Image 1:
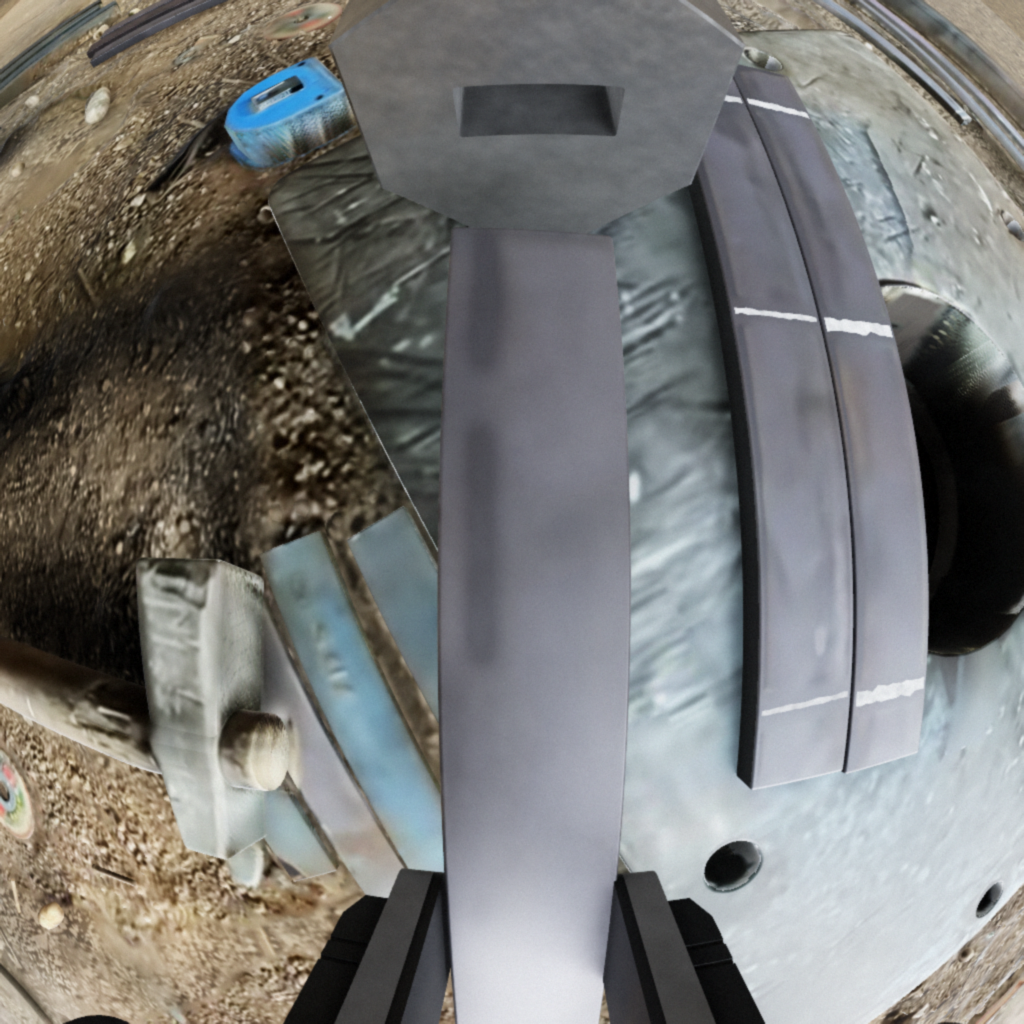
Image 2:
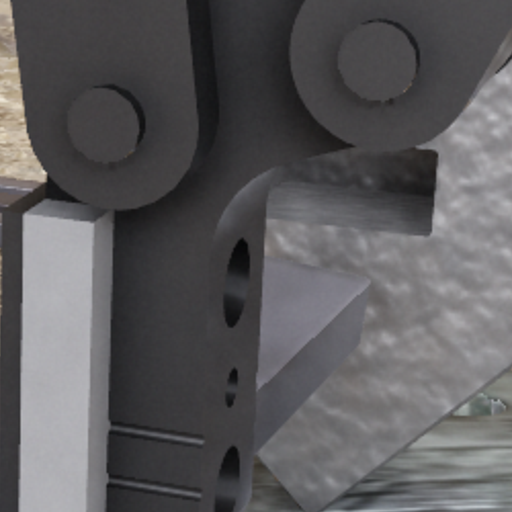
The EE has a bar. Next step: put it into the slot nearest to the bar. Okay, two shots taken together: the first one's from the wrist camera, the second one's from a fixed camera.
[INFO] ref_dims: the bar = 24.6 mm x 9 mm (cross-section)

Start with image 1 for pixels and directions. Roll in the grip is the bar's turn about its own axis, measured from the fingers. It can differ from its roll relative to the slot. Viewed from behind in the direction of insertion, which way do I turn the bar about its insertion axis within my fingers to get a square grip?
Anticlockwise
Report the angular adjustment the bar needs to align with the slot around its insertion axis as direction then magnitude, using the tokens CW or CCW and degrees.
CCW 5
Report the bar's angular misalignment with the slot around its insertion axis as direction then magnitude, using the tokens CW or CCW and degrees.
CW 5
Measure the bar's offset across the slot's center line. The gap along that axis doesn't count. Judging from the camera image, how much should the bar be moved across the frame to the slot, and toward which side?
2.7 mm toward the right
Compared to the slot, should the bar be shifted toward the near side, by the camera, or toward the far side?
Toward the near side, 10.0 mm.
